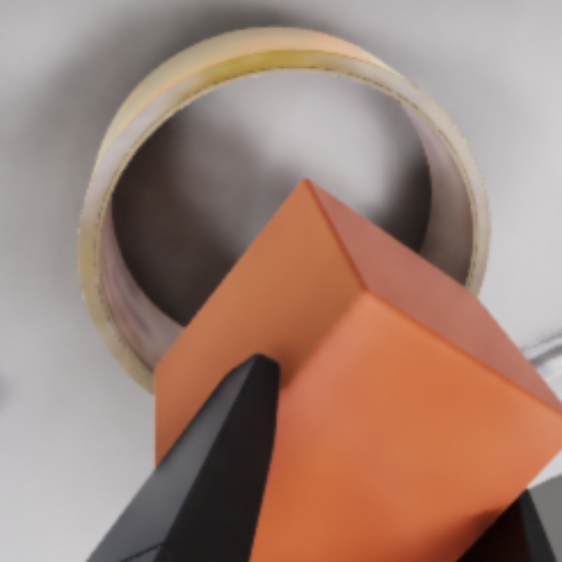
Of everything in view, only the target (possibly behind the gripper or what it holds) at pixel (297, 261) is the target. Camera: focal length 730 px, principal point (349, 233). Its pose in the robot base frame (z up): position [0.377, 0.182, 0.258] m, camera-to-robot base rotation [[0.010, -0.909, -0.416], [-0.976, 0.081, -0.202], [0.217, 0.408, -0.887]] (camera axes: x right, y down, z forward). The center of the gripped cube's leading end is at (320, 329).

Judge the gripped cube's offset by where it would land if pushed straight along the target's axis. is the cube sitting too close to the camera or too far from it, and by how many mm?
too far from the camera, 16.1 mm

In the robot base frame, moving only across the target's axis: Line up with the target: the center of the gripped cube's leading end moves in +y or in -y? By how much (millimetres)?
+y, 4.3 mm

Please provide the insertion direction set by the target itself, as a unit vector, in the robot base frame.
[0.00, 0.00, -1.00]

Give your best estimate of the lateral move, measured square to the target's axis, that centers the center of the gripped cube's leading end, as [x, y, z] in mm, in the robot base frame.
[15.5, 4.3, 0.0]

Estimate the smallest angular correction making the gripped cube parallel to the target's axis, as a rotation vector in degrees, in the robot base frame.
[-1, 0, 0]

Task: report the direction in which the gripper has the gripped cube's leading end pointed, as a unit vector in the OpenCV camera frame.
[-0.24, -0.40, 0.88]

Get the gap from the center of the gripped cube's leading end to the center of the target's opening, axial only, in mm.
3.1 mm

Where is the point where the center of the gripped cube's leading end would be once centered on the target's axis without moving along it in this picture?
(299, 268)

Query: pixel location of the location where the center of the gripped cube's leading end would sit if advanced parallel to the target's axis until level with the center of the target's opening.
(317, 322)

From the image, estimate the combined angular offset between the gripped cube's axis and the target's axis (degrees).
1°
